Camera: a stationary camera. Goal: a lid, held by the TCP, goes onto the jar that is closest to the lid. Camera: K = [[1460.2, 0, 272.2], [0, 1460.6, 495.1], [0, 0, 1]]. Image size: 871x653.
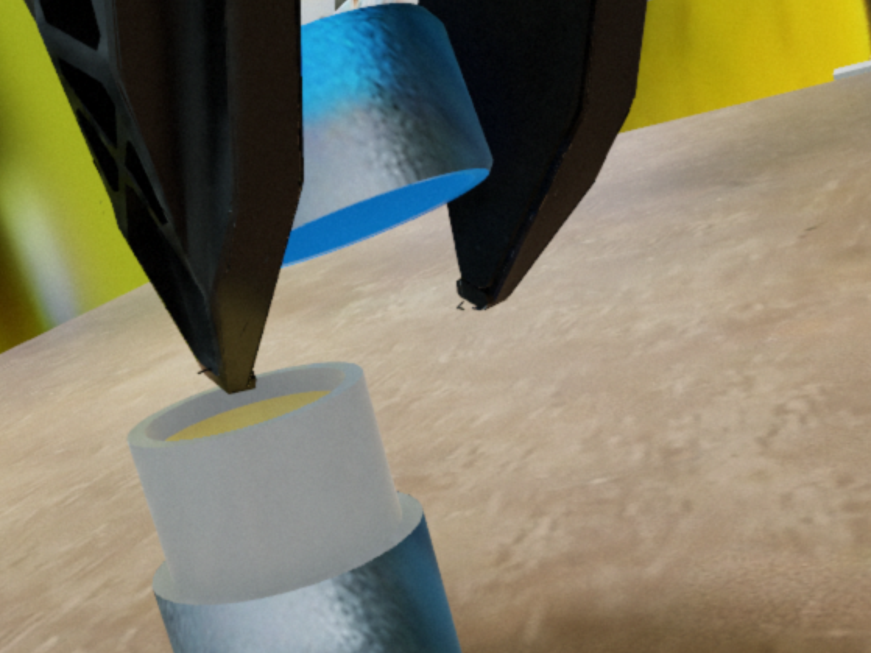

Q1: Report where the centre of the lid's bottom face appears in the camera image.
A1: [354, 225]
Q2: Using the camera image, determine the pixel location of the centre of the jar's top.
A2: [244, 402]
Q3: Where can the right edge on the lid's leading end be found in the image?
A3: [495, 172]
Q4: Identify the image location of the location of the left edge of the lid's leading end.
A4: [214, 277]
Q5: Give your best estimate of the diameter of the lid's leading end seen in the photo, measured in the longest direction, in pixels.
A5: 301 px
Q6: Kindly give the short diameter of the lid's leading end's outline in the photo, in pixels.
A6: 40 px
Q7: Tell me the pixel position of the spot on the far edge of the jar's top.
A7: [243, 377]
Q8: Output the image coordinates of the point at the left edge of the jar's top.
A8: [125, 436]
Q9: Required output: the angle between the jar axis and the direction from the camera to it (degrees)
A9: 78°
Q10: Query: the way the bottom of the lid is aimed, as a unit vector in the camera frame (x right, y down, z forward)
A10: [0.34, 0.94, 0.02]
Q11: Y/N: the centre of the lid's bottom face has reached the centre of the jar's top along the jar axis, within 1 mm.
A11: no
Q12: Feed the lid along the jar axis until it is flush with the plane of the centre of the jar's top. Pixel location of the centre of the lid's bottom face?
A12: [386, 347]
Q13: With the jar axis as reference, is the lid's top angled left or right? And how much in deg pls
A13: left, 4°
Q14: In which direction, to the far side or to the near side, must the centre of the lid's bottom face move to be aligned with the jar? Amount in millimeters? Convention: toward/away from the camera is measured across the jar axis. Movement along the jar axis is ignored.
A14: near side, 7.6 mm
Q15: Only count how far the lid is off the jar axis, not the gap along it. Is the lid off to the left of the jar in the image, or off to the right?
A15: It's off to the right.
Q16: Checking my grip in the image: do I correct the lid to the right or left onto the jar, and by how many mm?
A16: Left, 17.0 mm
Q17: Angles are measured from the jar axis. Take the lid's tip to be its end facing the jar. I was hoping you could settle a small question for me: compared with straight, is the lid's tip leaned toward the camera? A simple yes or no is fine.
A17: Yes
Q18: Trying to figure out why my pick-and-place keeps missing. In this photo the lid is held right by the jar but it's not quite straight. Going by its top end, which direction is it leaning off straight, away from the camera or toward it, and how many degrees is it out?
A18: Away from the camera, 15°
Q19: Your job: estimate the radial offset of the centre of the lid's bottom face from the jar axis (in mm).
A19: 18.6 mm
